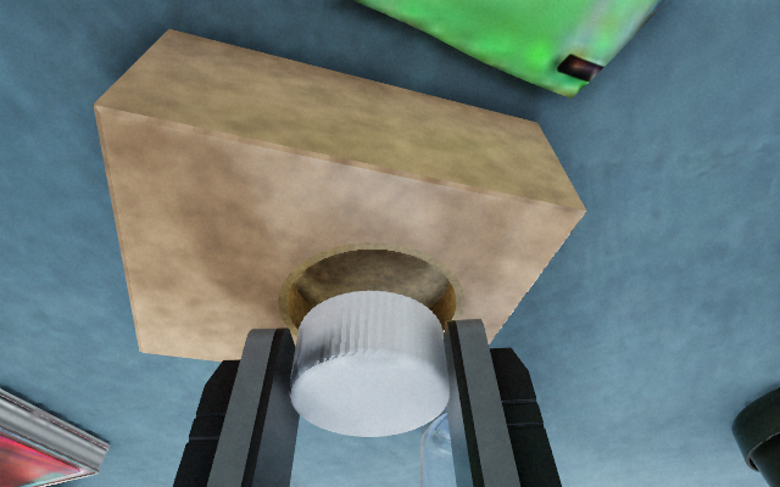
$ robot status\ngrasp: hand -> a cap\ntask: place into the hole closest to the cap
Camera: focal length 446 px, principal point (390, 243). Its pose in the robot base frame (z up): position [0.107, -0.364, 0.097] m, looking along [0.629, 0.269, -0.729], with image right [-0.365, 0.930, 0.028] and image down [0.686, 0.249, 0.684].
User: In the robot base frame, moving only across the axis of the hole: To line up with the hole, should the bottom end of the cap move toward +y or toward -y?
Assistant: -y
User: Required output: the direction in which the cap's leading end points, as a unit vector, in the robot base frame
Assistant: [0.03, 0.02, -1.00]
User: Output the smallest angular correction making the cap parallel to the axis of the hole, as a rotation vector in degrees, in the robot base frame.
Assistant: [-1, 1, 0]
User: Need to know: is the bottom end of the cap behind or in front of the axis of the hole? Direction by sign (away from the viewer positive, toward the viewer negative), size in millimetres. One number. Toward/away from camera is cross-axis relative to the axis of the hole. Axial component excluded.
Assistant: 4
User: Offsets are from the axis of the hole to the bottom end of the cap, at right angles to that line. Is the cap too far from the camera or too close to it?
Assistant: Too far from the camera, by 4 mm.
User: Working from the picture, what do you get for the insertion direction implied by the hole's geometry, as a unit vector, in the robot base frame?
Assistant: [0.00, 0.00, -1.00]
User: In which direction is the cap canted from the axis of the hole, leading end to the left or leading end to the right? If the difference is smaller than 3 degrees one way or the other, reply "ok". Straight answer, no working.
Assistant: ok
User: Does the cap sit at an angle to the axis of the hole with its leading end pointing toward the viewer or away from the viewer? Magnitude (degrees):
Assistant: 2 degrees away
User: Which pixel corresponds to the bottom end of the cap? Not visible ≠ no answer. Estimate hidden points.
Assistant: (371, 335)
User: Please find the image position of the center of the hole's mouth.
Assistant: (372, 309)
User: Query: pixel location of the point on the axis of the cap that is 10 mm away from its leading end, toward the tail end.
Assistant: (370, 374)
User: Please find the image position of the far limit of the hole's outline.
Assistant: (372, 356)
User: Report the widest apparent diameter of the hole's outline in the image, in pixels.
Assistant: 169
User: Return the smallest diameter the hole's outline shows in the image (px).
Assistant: 107
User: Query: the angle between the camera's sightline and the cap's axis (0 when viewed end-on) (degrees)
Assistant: 53
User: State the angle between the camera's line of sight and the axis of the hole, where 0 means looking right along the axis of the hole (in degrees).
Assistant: 52
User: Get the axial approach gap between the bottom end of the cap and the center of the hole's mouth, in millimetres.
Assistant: 4
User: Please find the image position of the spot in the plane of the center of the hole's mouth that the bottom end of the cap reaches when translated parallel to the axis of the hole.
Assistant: (371, 320)
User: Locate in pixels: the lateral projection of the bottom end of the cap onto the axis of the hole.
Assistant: (372, 324)
